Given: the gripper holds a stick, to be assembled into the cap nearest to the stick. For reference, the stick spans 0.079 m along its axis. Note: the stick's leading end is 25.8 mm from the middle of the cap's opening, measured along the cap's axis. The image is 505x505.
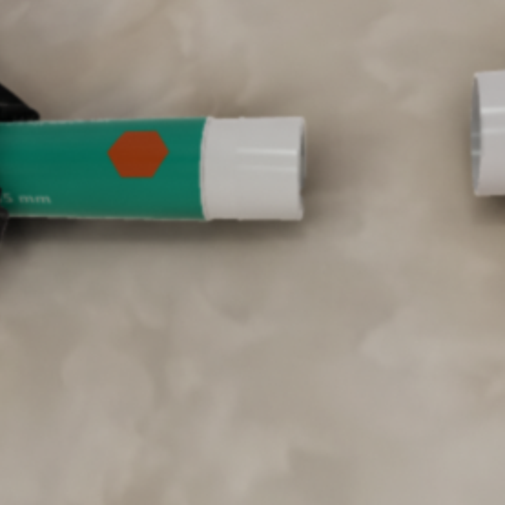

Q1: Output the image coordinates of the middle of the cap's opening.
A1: (475, 134)

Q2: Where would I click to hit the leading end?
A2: (303, 168)

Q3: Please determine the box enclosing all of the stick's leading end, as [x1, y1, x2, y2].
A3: [299, 116, 306, 219]

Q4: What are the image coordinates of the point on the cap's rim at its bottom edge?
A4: (476, 192)

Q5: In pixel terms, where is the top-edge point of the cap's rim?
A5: (475, 75)

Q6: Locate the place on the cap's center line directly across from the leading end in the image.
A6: (302, 144)

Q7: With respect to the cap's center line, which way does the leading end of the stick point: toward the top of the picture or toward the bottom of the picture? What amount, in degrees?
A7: 3° down

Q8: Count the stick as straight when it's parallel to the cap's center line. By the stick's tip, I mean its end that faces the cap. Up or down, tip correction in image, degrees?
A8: Up 3°

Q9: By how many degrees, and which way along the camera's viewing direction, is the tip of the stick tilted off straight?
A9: 3° away from the camera

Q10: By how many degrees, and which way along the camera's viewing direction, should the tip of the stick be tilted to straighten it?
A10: 3° toward the camera

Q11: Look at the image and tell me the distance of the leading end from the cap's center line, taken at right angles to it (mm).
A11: 4
